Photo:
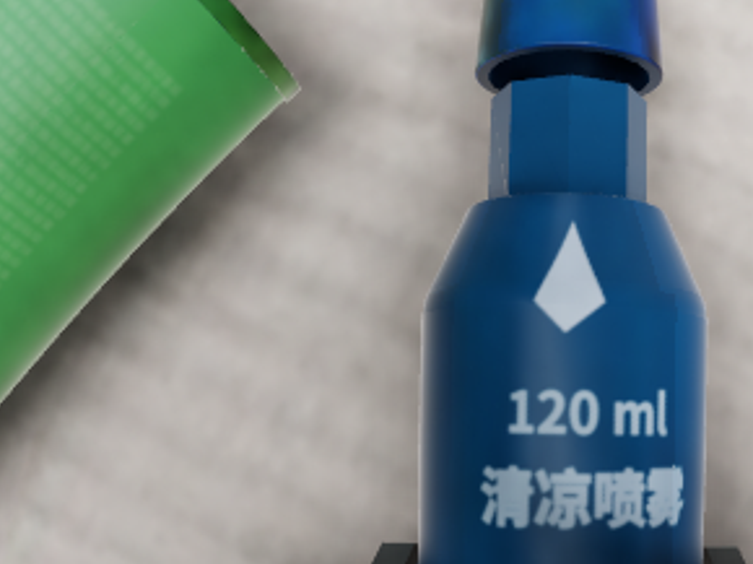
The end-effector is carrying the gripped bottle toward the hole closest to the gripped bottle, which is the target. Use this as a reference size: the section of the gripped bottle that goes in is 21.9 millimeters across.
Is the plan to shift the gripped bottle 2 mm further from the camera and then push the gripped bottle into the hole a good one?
Yes. It's already straight, so go ahead.
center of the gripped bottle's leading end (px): [569, 99]
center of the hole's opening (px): [568, 78]
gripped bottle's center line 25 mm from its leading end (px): [565, 260]
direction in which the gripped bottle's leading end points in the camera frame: [0.02, -1.00, -0.01]
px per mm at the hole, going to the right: 6.5
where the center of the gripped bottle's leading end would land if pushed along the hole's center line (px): [569, 74]
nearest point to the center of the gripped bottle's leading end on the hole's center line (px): [568, 103]
